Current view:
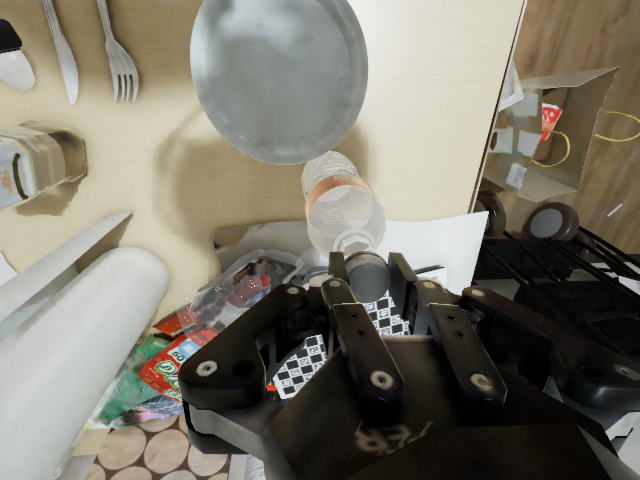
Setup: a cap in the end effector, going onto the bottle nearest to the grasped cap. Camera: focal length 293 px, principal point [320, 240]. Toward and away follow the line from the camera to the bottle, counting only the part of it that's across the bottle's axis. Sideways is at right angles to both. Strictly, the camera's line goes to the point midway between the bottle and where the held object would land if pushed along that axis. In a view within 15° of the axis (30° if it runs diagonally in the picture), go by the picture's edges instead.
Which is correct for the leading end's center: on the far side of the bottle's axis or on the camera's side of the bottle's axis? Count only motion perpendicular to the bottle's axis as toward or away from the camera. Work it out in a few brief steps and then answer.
Leading end at [363, 274], bottle at [357, 254]
Gap along the axis ≈ 30.5 mm
Pushed straight on, it lands at [354, 249]
Its miss has a component of 6.3 px towards the camera
Scale that way ≈ 1.25 px/mm
Offset = 6.3 / 1.25 = 5.0 mm
=> Camera's side
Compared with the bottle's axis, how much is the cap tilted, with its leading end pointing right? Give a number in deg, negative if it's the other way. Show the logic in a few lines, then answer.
Leading end at [363, 274]
10 mm back along its center line: [366, 282]
If it were straight, that would be at [367, 284]
The difference has a component of 0.0 px left
At about 1.81 px/mm, that's 0.0 / 1.81 = 0.0 mm
Its back end leans asin(0.0 / 10) = 0° that way
=> 0
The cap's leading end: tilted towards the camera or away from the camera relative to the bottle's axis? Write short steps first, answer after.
If it were straight, the cap would be seen about 37° from end-on
It's seen about 27° from end-on
Its back end leans 37 - 27 = 10° towards the camera, so its leading end points away from the camera
=> Away
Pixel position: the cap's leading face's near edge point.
[355, 252]
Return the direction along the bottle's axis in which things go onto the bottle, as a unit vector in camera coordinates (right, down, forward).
[-0.08, -0.46, 0.88]
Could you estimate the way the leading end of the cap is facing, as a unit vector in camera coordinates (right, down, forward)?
[-0.02, -0.32, 0.95]
